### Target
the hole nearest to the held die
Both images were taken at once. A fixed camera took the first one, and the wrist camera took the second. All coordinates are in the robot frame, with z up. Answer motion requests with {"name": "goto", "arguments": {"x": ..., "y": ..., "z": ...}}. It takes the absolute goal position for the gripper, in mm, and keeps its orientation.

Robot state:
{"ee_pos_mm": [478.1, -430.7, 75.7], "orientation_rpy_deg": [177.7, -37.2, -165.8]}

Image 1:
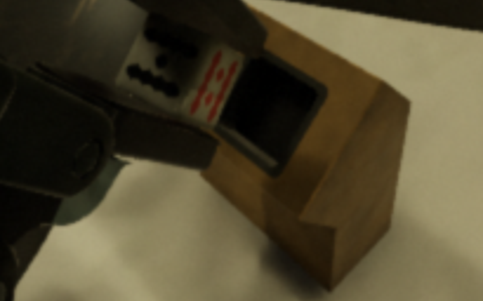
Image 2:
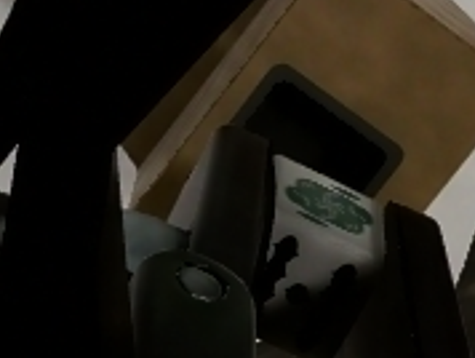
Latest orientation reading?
[177.7, -37.2, -165.8]
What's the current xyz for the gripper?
[478.1, -430.7, 75.7]
